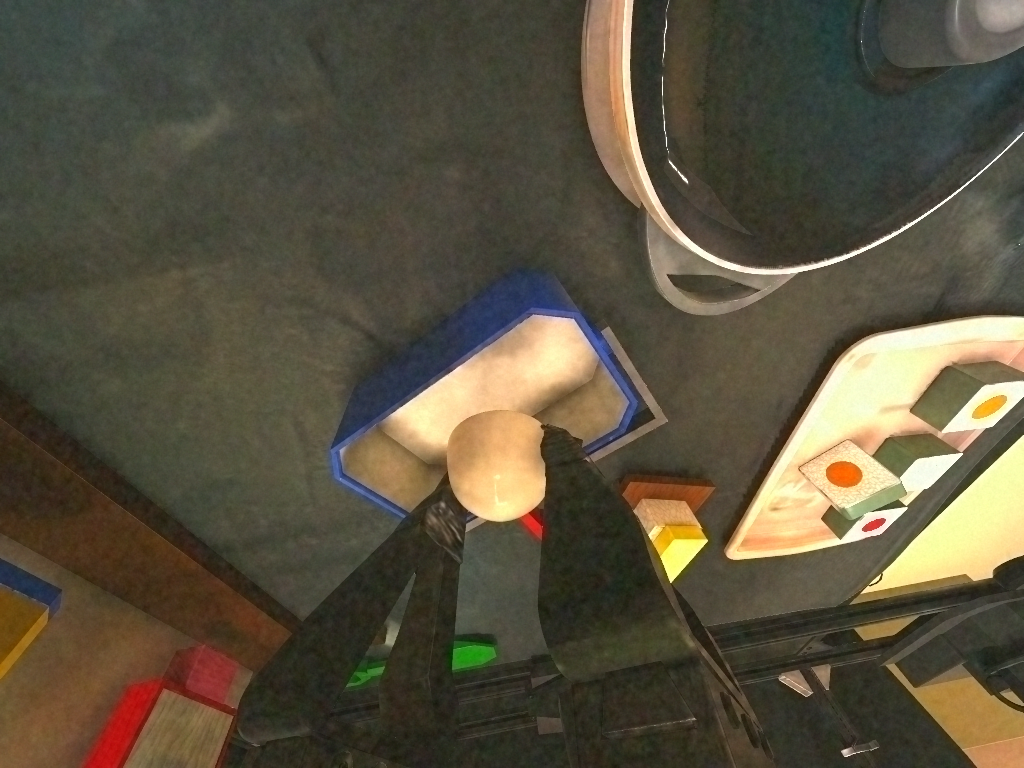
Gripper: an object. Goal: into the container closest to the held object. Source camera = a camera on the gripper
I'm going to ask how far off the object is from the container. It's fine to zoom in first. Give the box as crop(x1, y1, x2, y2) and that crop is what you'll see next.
crop(250, 160, 760, 670)
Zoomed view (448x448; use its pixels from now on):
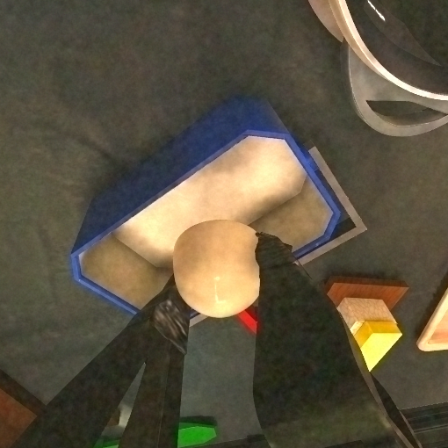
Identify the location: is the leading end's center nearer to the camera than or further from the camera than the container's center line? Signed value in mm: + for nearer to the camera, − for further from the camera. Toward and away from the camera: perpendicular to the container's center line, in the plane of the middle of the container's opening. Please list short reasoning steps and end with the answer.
Leading end at (219, 250), container at (206, 246)
Gap along the axis ≈ 13.0 mm
Pushed straight in, it lands at (216, 230)
Its miss has a component of 15.2 px nearer to the camera
Scale that way ≈ 1.56 px/mm
Offset = 15.2 / 1.56 = 9.7 mm
=> 9.7
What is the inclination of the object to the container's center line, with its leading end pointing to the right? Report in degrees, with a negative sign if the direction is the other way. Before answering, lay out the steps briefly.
Leading end at (219, 250)
20 mm back along its center line: (220, 290)
If it were straight, that would be at (225, 287)
The difference has a component of 4.9 px to the left
At about 2.63 px/mm, that's 4.9 / 2.63 = 1.9 mm
Its tail end leans asin(1.9 / 20) = 5° that way, so its leading end points to the right
=> 5
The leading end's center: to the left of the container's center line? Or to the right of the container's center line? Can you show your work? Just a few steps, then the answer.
Leading end at (219, 250), container at (206, 246)
Gap along the axis ≈ 13.0 mm
Pushed straight in, it lands at (216, 230)
Its miss has a component of 12.2 px to the right
Scale that way ≈ 2.13 px/mm
Offset = 12.2 / 2.13 = 5.7 mm
=> right
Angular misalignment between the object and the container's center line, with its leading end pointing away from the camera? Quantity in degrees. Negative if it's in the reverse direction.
-4
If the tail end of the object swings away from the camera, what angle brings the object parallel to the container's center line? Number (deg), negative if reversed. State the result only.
-4
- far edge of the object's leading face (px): (222, 277)
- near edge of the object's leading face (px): (216, 217)
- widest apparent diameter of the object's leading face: 90 px
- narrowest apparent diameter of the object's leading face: 59 px
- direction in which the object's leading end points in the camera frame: [-0.04, -0.64, 0.76]
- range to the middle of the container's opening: 15.5 cm
